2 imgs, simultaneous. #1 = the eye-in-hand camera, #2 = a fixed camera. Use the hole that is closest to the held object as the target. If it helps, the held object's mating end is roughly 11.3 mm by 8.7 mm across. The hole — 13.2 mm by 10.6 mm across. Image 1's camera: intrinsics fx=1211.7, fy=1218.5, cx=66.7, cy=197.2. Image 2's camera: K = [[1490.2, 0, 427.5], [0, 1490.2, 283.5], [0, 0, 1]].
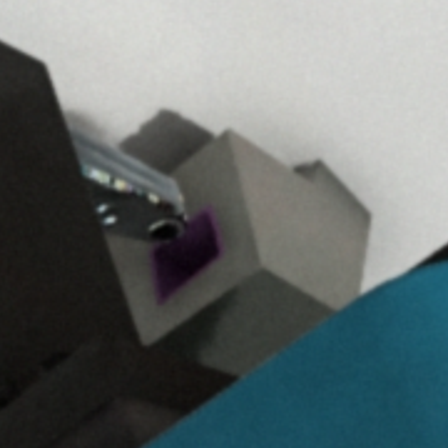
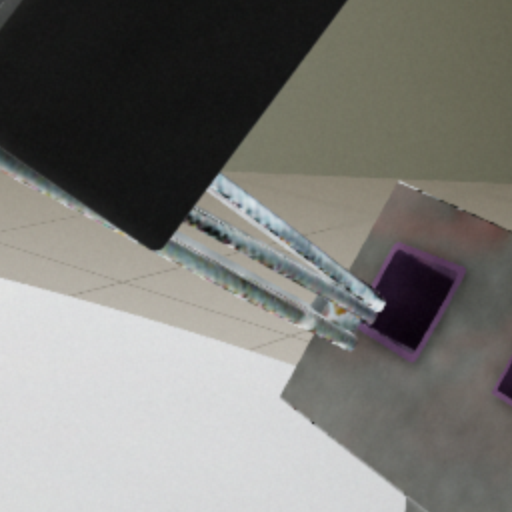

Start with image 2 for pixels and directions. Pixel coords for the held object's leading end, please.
[364, 320]
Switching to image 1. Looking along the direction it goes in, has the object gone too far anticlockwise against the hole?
No
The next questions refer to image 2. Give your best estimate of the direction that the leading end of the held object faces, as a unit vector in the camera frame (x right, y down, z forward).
[0.63, 0.43, 0.65]
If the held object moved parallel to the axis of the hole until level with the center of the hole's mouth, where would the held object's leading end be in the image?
[380, 328]
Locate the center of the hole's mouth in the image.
[406, 297]
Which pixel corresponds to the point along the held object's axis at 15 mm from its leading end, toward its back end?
[274, 263]
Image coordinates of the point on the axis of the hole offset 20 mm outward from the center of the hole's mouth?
[274, 225]
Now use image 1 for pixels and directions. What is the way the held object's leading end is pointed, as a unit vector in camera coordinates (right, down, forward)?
[0.78, 0.32, 0.54]
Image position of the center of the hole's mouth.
[185, 254]
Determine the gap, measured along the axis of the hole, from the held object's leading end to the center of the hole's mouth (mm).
2.5
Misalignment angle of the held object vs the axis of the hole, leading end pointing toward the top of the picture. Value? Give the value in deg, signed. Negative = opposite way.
6
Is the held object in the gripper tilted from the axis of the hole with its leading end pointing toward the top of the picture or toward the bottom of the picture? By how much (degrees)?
6 degrees up
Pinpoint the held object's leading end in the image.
[178, 221]
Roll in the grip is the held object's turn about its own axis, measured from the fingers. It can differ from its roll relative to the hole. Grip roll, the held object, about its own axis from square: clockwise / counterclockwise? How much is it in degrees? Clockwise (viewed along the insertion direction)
5 degrees clockwise
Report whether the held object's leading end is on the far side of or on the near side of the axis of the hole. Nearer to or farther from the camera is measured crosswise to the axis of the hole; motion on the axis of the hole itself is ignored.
far side
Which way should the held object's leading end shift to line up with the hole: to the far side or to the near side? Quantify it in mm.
2.9 mm to the near side
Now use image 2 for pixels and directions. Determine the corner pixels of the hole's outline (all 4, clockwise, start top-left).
[400, 243], [459, 273], [413, 355], [357, 320]
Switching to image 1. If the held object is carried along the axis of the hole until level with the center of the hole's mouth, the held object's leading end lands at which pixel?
[188, 227]
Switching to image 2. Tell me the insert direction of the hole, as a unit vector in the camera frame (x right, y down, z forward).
[0.71, 0.39, 0.59]
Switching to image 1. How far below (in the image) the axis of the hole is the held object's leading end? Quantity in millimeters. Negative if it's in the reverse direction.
-4.1
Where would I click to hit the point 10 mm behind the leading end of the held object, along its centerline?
[132, 201]
